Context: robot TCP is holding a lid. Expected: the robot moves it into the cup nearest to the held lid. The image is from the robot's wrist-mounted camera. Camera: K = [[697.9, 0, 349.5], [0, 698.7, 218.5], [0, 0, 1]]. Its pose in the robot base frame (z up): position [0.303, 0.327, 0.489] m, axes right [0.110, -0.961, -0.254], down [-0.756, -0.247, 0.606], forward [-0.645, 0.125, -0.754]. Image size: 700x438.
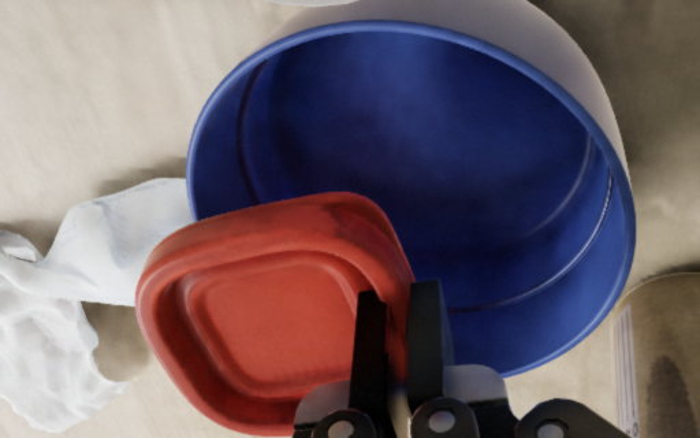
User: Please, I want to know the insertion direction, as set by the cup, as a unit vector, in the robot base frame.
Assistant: [0.00, 0.00, -1.00]

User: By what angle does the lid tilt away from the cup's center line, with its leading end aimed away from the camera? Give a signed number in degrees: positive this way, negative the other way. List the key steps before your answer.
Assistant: If it were straight, the lid would be seen about 50° from end-on
It's seen about 43° from end-on
Its tail end leans 50 - 43 = 7° towards the camera, so its leading end points away from the camera
=> 7

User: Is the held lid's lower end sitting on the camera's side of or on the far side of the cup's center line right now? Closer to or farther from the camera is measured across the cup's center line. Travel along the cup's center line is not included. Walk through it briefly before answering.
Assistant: Leading end at (292, 312), cup at (394, 237)
Gap along the axis ≈ 11.5 mm
Pushed straight in, it lands at (306, 281)
Its miss has a component of 73.2 px away from the camera
Scale that way ≈ 2.86 px/mm
Offset = 73.2 / 2.86 = 25.6 mm
=> far side

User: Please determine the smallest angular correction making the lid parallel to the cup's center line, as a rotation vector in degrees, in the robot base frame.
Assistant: [-10, -5, 0]

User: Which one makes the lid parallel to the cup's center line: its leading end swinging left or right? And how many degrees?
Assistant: right, 9°

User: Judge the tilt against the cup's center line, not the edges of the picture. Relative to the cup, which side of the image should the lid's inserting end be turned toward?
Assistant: Right

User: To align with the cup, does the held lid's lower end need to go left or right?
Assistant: right

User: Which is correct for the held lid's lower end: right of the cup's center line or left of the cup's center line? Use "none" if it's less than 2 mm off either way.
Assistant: left

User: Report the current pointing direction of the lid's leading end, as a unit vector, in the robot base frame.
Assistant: [-0.09, 0.17, -0.98]

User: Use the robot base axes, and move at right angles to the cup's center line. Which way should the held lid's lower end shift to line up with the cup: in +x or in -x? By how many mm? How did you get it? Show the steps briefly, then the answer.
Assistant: Move right ≈ 16.3 mm, along [-0.16, -0.99, 0.00]
Move away from the camera ≈ -25.6 mm, along [-0.99, 0.16, 0.00]
x: 16.3 × -0.16 + -25.6 × -0.99 = 22.7 mm
=> +x, 22.7 mm

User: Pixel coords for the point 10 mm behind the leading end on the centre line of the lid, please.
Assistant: (286, 340)

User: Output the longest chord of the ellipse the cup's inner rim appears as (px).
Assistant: 440 px

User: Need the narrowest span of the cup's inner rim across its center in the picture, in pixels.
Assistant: 336 px

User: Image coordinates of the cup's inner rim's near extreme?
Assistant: (477, 49)

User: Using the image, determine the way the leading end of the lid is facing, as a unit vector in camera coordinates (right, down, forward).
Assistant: [0.07, -0.57, 0.82]

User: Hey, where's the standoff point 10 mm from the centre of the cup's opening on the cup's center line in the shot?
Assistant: (385, 264)

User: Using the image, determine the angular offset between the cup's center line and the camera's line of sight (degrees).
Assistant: 41°

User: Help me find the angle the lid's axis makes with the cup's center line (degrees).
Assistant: 11°
